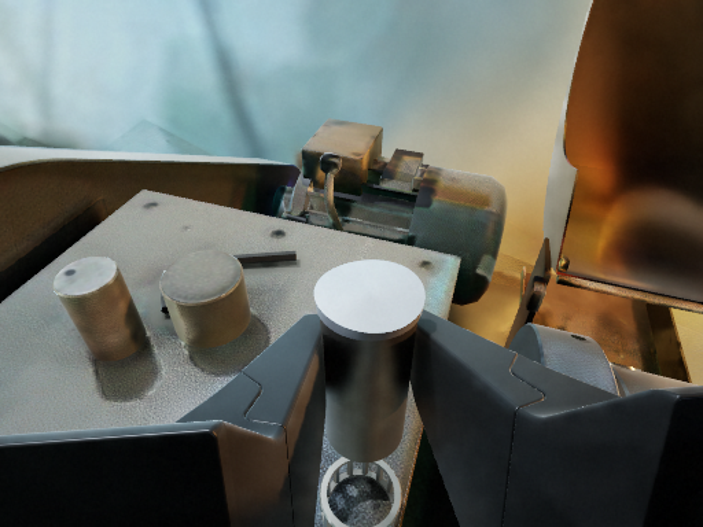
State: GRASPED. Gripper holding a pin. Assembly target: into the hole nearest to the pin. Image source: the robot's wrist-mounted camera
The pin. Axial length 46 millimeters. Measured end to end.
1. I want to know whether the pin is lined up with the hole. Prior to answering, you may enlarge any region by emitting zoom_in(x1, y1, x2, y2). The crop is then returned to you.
zoom_in(180, 127, 580, 527)
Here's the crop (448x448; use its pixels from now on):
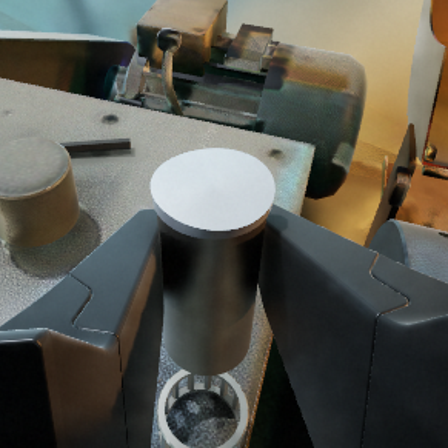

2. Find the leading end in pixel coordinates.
[206, 336]

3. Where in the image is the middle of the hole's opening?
[202, 408]

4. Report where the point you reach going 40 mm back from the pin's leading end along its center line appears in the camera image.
[211, 207]

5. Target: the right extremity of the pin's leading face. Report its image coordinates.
[250, 339]

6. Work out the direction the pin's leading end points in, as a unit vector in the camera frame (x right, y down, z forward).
[0.00, 0.80, 0.61]

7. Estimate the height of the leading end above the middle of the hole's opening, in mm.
33.8 mm

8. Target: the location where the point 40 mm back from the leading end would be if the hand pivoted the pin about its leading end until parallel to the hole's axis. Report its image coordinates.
[214, 219]

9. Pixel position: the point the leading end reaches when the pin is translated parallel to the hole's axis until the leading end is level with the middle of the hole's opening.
[202, 400]

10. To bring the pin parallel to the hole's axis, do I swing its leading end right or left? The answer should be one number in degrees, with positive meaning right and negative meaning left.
-1.0

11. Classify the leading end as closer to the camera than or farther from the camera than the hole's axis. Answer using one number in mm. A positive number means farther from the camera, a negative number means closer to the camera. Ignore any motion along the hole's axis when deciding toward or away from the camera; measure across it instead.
2.2

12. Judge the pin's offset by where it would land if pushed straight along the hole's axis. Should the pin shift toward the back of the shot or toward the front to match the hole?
Toward the front

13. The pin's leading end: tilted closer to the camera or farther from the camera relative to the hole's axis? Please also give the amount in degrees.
closer, 4.1°
